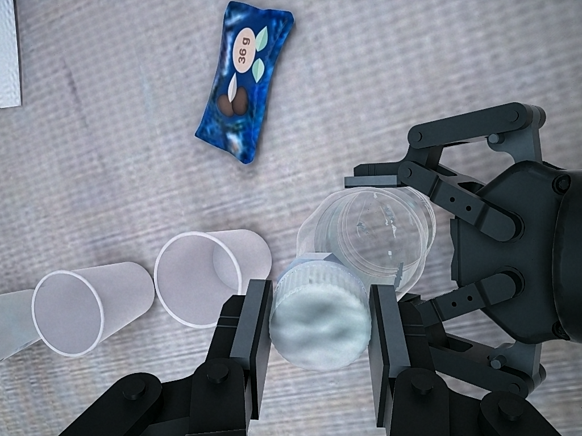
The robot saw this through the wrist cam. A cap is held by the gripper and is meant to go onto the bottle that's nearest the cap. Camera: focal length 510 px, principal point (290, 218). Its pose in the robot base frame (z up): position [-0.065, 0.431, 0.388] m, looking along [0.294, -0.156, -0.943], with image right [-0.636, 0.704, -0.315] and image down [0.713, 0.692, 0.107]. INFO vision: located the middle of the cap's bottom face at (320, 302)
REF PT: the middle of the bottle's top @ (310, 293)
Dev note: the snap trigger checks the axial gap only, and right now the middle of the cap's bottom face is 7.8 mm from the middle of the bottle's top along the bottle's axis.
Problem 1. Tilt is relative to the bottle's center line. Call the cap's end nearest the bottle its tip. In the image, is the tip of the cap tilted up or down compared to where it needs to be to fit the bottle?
up
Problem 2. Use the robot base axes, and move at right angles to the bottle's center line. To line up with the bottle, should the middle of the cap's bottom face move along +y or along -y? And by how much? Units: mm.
-y, 5 mm
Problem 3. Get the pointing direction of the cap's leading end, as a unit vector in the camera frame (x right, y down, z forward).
[0.07, -0.37, 0.93]
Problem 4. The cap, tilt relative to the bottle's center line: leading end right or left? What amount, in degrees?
Left, 14 deg
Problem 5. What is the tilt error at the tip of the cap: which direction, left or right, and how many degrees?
Left, 14°
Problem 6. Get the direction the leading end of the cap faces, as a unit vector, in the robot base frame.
[-0.03, -0.35, -0.93]
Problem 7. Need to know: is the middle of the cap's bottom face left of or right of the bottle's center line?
Right
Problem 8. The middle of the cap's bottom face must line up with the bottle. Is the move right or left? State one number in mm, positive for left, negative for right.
6
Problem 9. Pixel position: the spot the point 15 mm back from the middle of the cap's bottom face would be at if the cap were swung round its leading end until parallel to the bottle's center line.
(307, 315)
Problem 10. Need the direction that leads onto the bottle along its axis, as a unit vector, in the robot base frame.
[0.00, 0.00, -1.00]
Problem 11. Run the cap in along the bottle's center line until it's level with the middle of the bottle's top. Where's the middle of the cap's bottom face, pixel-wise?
(326, 296)
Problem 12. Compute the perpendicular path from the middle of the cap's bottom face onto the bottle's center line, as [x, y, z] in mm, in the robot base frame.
[3.5, -4.6, 0.0]
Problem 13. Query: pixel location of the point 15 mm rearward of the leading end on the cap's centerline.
(319, 328)
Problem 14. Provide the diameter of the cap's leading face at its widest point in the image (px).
95 px
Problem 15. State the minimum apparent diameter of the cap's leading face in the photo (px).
81 px
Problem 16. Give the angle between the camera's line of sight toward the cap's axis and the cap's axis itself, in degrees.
31 deg
